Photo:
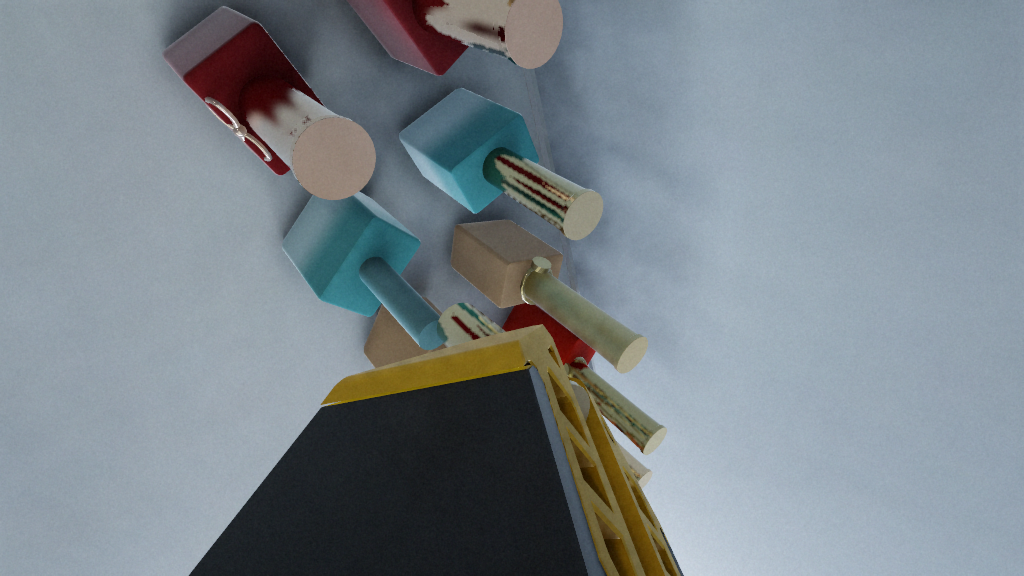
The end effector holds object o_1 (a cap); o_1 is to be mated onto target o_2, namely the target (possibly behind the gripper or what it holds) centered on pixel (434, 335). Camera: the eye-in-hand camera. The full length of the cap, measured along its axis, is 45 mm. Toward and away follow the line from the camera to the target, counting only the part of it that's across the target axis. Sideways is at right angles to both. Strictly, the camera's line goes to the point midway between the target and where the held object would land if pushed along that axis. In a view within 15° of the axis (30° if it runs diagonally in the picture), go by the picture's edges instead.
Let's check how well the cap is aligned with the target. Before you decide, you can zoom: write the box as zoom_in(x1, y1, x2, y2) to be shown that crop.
zoom_in(400, 240, 530, 370)
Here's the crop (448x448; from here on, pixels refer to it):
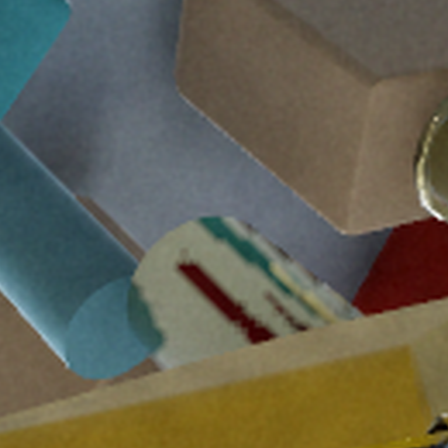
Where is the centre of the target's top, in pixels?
(118, 328)
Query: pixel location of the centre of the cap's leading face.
(202, 292)
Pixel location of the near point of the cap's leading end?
(155, 242)
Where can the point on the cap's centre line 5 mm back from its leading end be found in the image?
(232, 319)
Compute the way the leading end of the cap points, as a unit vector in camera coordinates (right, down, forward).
[-0.52, -0.34, 0.78]
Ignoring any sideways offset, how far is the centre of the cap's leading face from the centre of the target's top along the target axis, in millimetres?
2.1 mm
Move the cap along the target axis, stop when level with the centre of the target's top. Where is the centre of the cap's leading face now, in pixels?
(187, 277)
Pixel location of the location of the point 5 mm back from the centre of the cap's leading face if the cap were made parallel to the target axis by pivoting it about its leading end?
(238, 327)
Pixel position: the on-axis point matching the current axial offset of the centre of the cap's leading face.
(132, 343)
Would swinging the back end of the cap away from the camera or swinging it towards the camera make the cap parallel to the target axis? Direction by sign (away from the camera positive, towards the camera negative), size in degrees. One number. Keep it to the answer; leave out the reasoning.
12.1
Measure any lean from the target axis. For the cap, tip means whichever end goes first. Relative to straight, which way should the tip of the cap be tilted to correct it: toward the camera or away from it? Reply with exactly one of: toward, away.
toward
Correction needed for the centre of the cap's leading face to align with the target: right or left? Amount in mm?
6.4 mm left
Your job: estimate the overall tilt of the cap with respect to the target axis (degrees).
12.1
